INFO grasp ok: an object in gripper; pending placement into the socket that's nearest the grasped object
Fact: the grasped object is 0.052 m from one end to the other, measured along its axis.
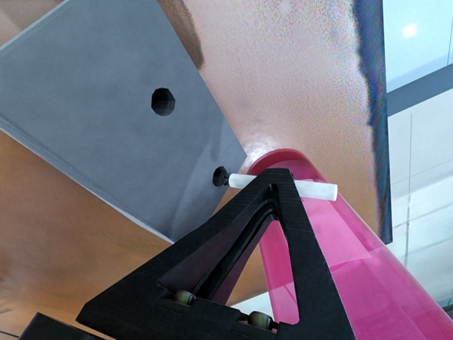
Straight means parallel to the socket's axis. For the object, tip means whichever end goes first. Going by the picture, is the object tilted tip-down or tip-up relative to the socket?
tip-down
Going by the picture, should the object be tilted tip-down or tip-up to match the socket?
tip-up
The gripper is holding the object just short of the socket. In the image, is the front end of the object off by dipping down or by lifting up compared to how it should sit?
down
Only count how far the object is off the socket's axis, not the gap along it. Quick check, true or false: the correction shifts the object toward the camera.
False
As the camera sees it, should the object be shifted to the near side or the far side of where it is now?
the far side
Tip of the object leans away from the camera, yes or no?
No
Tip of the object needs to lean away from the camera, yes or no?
Yes
